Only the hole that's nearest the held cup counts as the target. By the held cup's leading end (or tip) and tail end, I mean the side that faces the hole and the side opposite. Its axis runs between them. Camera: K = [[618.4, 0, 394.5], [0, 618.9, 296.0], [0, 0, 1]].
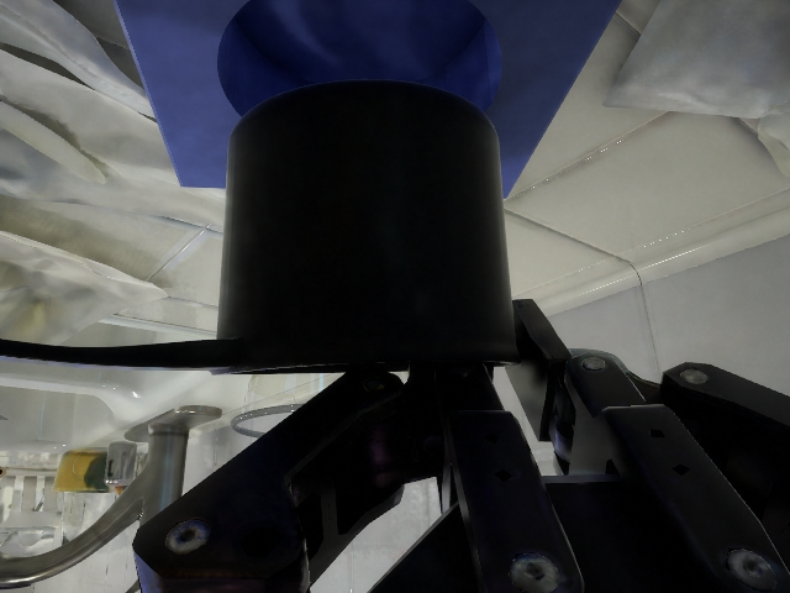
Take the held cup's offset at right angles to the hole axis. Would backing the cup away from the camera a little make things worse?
Yes

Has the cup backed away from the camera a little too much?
Yes

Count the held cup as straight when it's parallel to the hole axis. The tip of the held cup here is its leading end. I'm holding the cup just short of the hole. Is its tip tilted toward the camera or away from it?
Toward the camera.

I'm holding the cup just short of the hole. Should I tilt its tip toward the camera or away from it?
Away from the camera.
